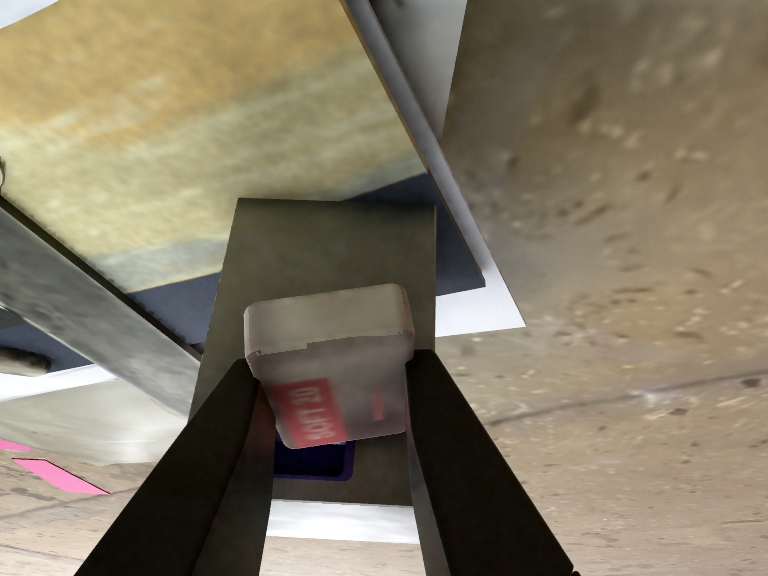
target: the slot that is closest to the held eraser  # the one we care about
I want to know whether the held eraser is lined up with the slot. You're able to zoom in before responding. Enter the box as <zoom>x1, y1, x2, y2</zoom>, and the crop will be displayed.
<zoom>90, 116, 550, 576</zoom>
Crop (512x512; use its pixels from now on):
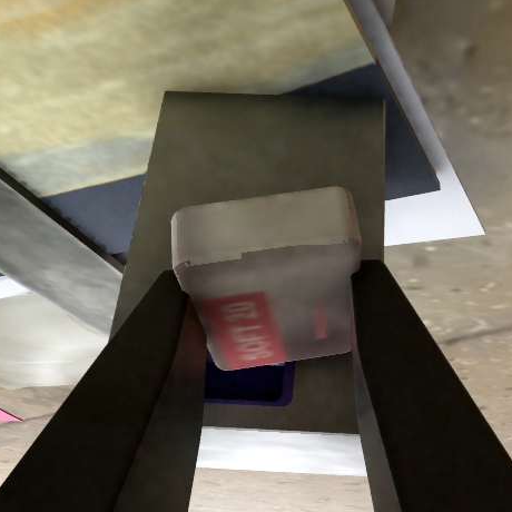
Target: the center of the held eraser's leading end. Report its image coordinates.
[284, 338]
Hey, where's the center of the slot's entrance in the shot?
[213, 369]
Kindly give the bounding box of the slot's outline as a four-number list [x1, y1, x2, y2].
[138, 338, 285, 401]
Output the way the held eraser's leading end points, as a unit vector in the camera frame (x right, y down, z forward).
[0.02, 0.57, 0.82]
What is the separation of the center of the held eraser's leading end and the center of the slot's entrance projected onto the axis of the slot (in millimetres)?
6.9 mm
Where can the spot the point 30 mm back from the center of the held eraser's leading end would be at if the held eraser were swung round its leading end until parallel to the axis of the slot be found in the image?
[269, 241]
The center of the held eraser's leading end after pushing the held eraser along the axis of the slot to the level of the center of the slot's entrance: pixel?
[287, 354]
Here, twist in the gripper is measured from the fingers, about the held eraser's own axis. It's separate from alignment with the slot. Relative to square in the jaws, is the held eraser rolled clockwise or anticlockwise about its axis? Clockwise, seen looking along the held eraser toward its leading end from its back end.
anticlockwise
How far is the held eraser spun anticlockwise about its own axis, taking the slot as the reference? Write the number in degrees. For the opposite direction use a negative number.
12
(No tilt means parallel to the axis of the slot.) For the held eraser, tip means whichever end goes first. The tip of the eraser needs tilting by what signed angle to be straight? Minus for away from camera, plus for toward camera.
-3°
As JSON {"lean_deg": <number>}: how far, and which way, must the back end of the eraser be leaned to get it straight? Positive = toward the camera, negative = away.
{"lean_deg": 3}
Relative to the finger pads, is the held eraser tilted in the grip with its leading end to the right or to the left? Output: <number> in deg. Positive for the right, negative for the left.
0
